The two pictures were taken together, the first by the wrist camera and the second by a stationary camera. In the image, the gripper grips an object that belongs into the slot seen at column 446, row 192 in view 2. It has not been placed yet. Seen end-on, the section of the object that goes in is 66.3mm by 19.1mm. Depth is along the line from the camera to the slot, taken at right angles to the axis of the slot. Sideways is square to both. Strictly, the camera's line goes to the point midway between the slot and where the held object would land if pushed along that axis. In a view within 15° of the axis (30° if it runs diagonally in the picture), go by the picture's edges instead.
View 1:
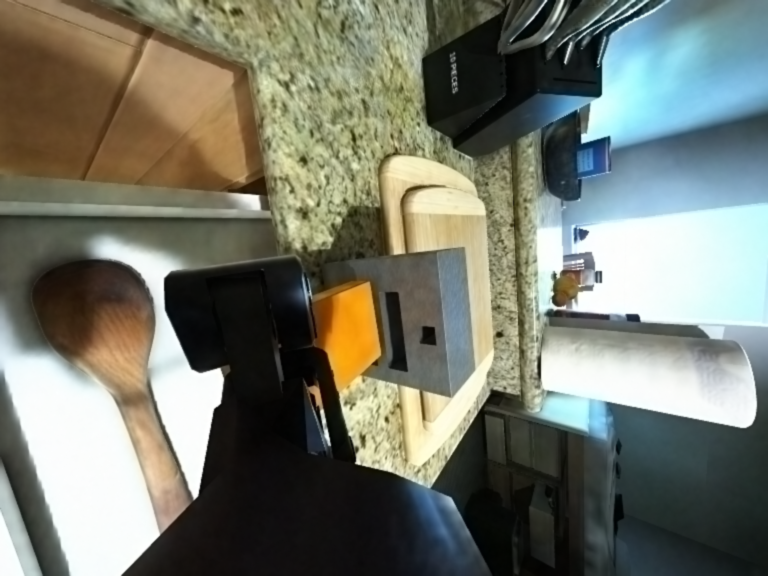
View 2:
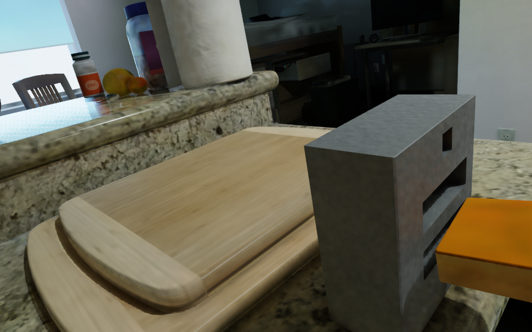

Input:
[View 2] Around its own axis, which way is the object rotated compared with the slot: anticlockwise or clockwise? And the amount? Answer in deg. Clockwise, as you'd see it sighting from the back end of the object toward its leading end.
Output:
clockwise, 2°

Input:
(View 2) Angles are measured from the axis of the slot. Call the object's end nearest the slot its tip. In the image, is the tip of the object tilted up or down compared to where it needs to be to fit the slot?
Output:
down

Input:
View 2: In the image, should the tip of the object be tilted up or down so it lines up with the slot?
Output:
up

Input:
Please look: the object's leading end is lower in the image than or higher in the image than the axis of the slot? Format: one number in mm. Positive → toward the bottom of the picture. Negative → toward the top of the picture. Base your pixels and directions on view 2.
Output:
+23.6

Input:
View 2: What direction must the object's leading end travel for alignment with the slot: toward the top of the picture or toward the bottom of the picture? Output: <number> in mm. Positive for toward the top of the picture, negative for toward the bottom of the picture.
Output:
+23.6

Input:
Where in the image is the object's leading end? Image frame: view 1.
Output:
(366, 318)

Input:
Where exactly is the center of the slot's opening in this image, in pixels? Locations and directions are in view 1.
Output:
(393, 331)

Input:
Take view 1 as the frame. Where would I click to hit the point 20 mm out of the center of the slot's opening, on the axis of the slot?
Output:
(378, 339)

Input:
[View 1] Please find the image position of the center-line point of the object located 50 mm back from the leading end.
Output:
(327, 343)

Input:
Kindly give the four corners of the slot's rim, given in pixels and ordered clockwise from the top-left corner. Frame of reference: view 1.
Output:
(378, 292), (398, 292), (408, 372), (388, 368)

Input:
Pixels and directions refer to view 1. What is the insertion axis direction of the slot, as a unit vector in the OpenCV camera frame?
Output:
[0.61, -0.18, 0.77]

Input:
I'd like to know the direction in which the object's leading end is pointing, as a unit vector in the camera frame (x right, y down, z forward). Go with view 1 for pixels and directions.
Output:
[0.49, -0.25, 0.83]

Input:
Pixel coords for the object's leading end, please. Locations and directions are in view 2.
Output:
(453, 235)

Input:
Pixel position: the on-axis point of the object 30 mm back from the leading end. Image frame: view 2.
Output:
(517, 243)

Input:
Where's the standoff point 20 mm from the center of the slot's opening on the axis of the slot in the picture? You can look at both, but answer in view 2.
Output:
(485, 199)

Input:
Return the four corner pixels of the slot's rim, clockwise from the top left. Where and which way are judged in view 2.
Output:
(466, 156), (465, 184), (423, 235), (422, 202)

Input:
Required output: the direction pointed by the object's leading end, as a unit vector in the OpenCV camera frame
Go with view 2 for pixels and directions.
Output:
[-0.71, 0.00, 0.70]

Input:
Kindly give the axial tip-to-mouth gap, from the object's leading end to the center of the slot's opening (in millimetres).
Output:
8.5 mm

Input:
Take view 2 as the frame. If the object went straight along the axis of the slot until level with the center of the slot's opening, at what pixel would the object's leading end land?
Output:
(438, 231)

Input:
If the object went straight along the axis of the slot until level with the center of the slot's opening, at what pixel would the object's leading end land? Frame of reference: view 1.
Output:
(373, 315)
